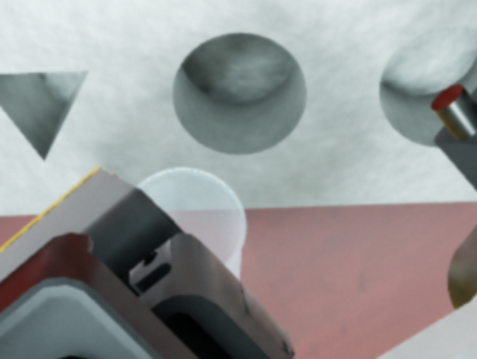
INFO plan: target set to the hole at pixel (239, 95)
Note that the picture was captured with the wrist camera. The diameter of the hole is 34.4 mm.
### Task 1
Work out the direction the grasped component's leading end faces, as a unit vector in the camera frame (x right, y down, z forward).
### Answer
[0.03, -0.24, 0.97]
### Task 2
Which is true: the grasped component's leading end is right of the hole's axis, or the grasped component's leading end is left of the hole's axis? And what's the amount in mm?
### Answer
Left, 14 mm
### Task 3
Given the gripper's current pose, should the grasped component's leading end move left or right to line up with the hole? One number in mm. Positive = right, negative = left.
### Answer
+14
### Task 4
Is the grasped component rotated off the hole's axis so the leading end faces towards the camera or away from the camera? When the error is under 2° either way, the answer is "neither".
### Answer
Away
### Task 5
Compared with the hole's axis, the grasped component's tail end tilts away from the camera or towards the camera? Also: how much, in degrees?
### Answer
Towards, 8°
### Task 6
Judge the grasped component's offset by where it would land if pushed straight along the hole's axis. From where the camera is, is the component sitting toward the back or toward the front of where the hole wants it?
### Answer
back
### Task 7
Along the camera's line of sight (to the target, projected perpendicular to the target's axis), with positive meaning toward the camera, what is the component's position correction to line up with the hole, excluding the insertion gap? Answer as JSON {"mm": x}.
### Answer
{"mm": 29}
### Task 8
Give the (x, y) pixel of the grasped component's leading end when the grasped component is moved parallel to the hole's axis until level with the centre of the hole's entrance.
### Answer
(185, 193)
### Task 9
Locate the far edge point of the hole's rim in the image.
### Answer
(237, 154)
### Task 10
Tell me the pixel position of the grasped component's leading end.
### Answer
(183, 225)
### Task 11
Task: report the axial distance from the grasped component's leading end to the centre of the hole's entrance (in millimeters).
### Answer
16 mm
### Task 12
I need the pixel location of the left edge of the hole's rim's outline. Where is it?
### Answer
(172, 93)
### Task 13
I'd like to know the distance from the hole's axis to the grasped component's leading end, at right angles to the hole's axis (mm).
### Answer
32 mm
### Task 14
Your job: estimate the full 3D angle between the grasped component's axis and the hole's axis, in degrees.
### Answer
8°
